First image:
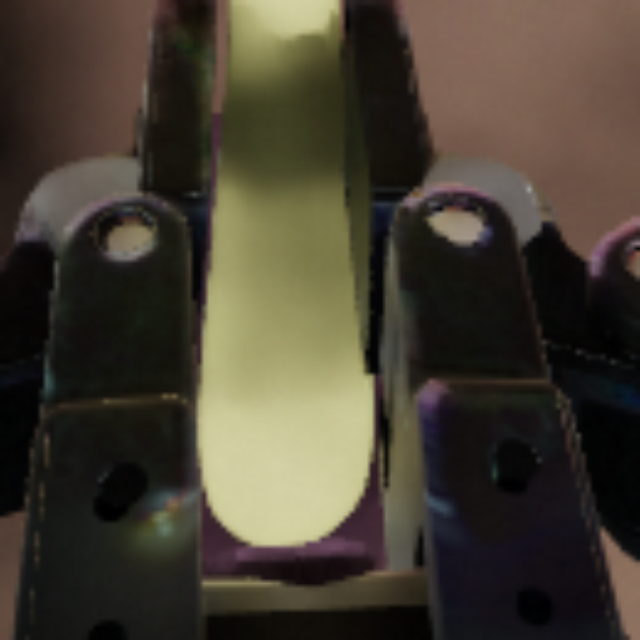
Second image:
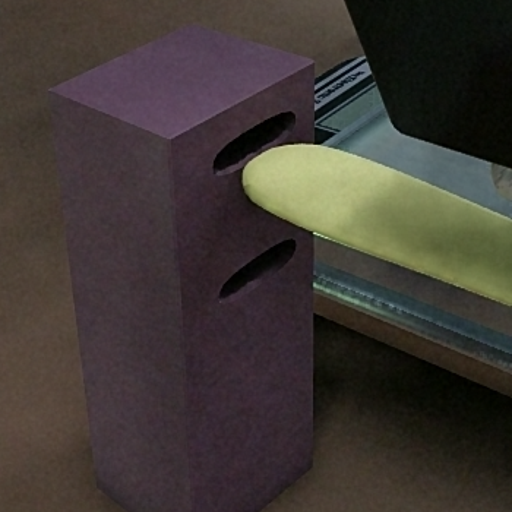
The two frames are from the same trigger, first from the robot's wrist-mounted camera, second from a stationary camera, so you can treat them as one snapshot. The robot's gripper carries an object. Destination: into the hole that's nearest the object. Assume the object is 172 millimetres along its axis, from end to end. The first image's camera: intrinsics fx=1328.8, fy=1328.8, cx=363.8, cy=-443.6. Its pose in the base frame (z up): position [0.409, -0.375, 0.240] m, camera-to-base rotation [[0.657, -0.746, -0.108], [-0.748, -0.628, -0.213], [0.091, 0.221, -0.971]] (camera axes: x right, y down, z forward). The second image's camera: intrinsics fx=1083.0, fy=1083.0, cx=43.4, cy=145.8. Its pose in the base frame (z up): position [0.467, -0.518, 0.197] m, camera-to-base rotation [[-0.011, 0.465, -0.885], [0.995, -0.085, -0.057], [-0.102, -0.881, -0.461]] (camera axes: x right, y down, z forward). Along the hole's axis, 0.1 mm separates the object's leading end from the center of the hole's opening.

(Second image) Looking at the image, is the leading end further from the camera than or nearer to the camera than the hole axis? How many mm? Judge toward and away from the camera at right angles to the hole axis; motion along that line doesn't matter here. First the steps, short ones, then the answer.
The second image: leading end at [255, 160], hole at [255, 142]
The first image: leading end at [286, 540], hole at [286, 567]
Let g be the gap along the axis, d the offset away from the second image's camera, and s the offset downward in the second image
s ≈ 3.1 mm
In the second image it looks 1.3 mm out along the axis: 0.82 g + 0.58 d - 0.01 s = 1.3
In the first image it looks 0.0 mm across the axis (right is positive): -0.83 d + 0.55 s = 0.0
Solving: g = 0.2 mm, d = 2.1 mm
So: 2.1 mm further

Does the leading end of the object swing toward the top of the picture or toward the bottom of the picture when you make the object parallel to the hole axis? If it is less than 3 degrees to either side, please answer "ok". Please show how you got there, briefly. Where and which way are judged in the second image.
Leading end at [255, 160]
50 mm back along its center line: [497, 258]
If it were straight, that would be at [498, 256]
The difference has a component of 2.1 px toward the bottom of the picture
At about 6.26 px/mm, that's 2.1 / 6.26 = 0.3 mm
Its tail end leans asin(0.3 / 50) = 0° that way
So: ok
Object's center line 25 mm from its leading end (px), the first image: [287, 384]
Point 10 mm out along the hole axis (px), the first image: [286, 505]
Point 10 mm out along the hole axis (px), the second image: [297, 158]
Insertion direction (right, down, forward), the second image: [-0.64, -0.30, 0.71]
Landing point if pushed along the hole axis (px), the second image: [255, 160]
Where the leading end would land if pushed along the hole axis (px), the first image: [286, 540]
